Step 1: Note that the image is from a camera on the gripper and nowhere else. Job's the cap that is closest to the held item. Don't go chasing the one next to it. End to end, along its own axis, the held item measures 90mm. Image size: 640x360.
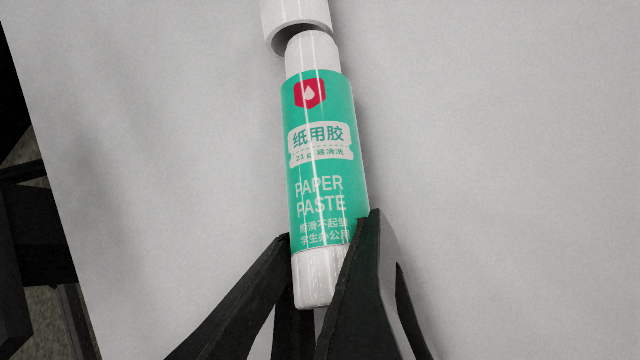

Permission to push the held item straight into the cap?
No. Tilt the held item's tail end 3° right and 6° away from the camera, pivoting on its leading end. Move the held item 0.37 cm left. Then push it straight in.
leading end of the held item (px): [310, 47]
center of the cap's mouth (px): [299, 42]
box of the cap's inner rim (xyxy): [271, 23, 327, 58]
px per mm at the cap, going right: 2.7
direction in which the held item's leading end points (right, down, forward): [-0.10, -0.93, 0.36]
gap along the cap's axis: 0.25 cm
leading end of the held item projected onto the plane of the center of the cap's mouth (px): [309, 41]
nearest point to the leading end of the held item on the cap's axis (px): [300, 48]
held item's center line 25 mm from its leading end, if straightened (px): [321, 109]
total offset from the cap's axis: 0.37 cm
